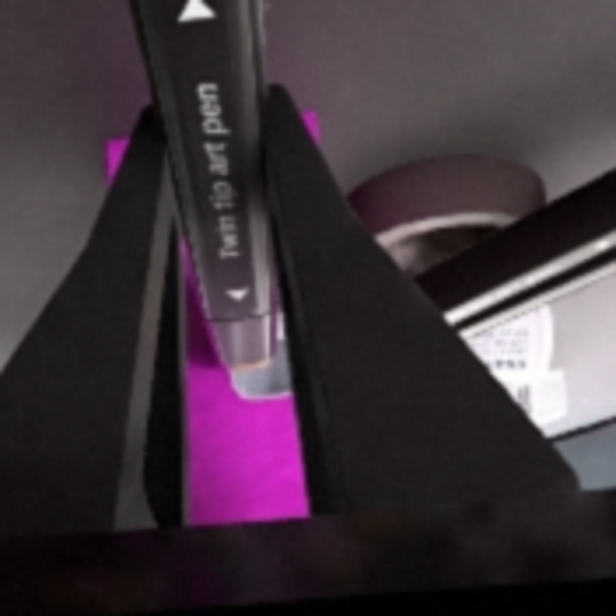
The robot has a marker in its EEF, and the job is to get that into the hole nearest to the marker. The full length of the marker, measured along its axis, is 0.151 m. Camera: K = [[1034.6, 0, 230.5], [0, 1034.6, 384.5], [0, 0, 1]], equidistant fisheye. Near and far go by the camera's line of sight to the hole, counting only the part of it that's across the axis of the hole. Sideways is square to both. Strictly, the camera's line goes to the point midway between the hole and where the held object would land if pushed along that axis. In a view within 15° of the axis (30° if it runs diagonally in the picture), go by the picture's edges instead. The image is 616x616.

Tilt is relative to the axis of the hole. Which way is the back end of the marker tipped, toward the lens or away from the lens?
Away from the lens

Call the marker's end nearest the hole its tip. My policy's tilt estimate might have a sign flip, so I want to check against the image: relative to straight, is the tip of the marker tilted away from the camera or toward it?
The tip is tilted toward the camera.

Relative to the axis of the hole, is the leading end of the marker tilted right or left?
Left

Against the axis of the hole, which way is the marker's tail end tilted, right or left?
Right

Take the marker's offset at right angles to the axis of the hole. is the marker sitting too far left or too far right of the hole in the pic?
too far left

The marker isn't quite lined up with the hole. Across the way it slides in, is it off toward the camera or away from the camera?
away

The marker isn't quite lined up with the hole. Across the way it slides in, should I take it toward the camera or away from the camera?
toward
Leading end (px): [246, 346]
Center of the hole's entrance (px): [271, 355]
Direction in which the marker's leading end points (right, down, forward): [0.07, 0.34, 0.94]
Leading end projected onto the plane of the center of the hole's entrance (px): [247, 349]
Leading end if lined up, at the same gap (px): [270, 352]
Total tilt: 7 degrees
